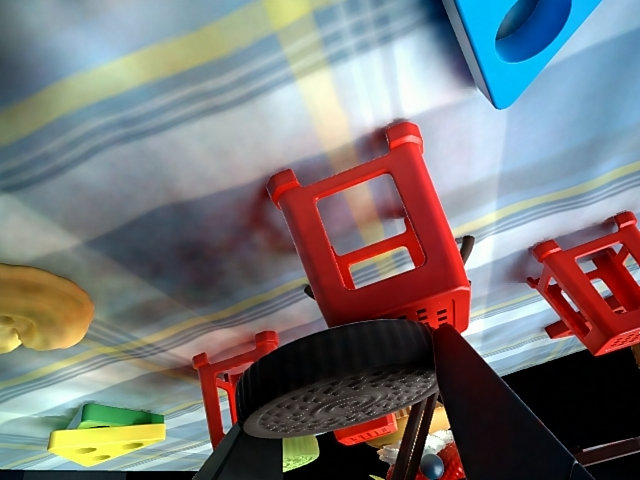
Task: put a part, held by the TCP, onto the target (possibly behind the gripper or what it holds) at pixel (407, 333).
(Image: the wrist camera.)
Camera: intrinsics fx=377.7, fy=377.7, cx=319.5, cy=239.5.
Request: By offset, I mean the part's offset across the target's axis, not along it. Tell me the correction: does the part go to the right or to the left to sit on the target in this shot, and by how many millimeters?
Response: To the right, 16.2 millimeters
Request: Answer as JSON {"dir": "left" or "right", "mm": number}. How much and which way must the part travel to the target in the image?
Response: {"dir": "right", "mm": 16.2}
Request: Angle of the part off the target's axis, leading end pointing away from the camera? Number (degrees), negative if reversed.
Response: 0.8
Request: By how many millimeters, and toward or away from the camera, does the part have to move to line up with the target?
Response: 2.7 mm toward the camera.
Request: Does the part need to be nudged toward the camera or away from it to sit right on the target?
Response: Toward it
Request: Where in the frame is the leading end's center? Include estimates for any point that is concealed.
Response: (339, 366)
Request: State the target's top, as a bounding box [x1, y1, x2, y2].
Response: [325, 282, 474, 369]
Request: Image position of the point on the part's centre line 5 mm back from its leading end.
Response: (345, 389)
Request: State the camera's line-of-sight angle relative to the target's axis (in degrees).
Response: 71.4°
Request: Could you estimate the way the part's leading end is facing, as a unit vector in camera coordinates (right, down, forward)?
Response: [-0.22, -0.78, 0.59]
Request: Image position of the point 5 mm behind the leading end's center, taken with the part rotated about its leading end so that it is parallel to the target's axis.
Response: (345, 389)
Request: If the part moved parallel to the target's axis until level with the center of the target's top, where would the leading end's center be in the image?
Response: (337, 358)
